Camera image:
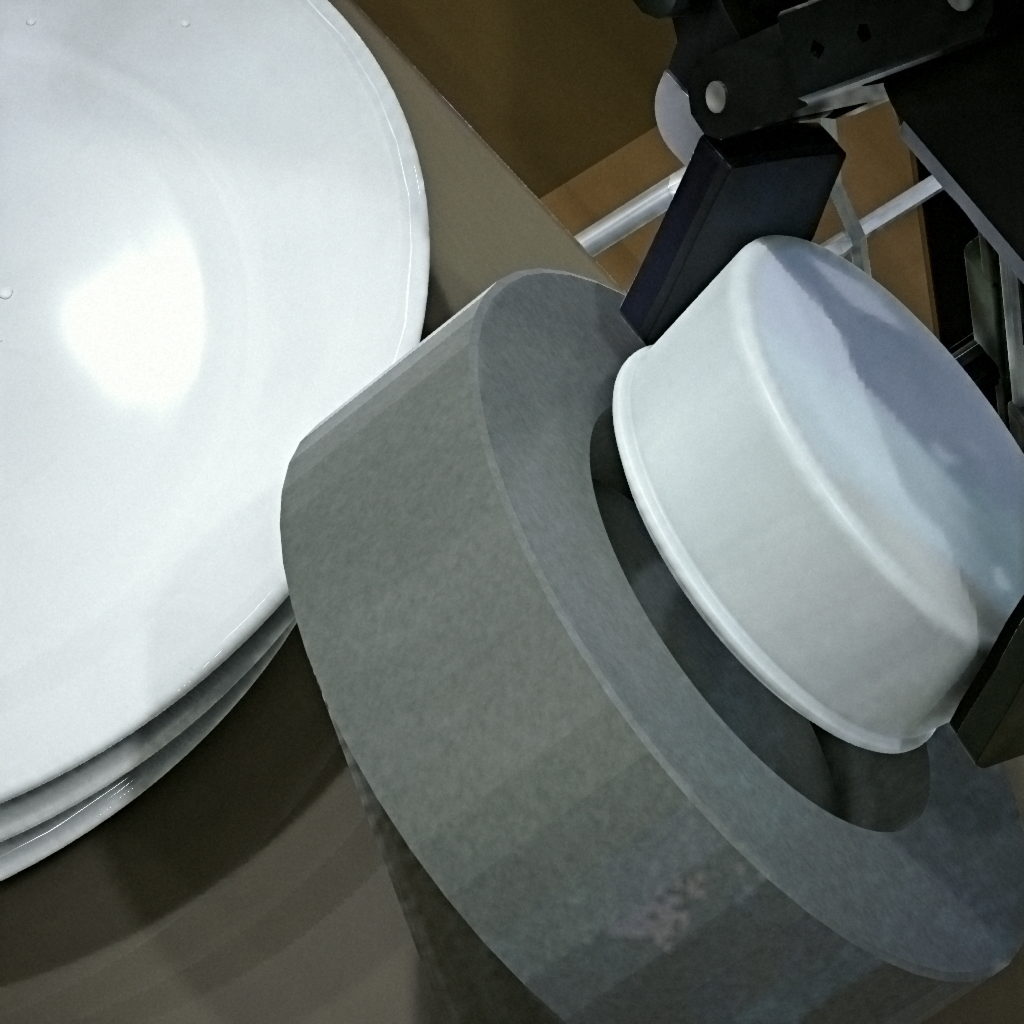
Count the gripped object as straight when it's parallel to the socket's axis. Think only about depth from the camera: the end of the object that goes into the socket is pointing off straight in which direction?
Away from the camera
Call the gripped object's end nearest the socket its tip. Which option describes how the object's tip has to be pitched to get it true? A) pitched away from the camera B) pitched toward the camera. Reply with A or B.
B
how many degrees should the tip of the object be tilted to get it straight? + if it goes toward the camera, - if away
+2°
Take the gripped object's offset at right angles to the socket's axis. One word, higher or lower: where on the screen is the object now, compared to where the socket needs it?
higher
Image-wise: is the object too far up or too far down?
Too far up
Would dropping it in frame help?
Yes
